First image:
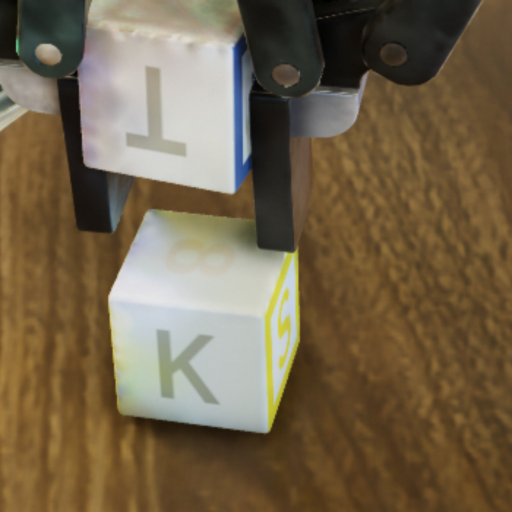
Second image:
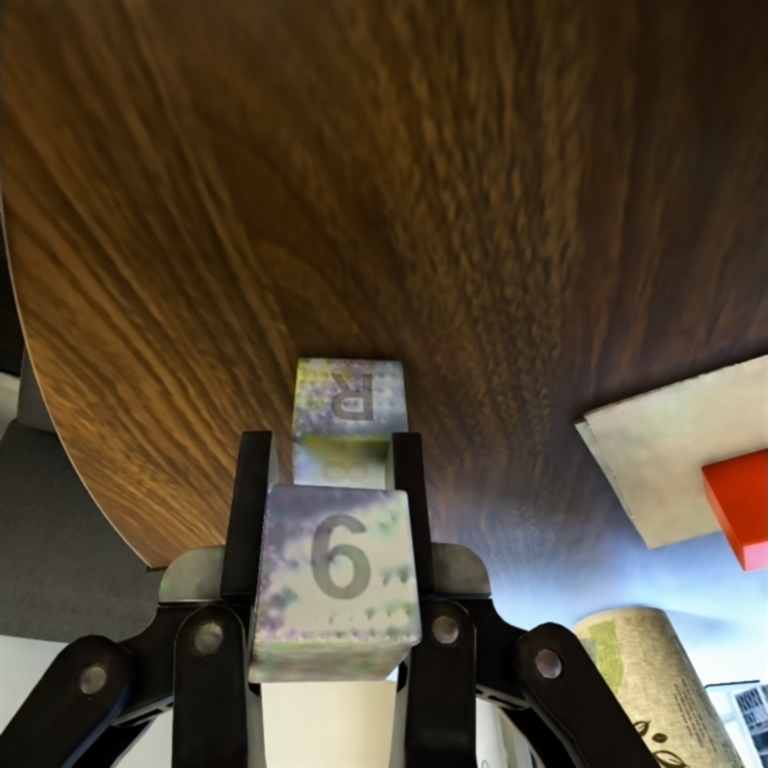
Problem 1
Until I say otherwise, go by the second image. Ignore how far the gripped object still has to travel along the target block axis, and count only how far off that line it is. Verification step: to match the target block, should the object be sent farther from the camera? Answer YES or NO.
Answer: YES
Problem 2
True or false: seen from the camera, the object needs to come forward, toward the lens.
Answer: False
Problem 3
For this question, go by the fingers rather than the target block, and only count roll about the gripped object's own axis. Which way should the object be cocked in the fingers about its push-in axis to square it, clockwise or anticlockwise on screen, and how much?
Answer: anticlockwise, 9°
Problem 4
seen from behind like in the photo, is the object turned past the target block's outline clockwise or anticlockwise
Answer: clockwise
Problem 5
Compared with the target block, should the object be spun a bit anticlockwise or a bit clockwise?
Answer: anticlockwise
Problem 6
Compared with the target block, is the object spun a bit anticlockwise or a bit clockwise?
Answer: clockwise
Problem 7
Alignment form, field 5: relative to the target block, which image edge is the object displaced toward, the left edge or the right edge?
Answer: Left edge
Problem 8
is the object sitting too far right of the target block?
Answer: no
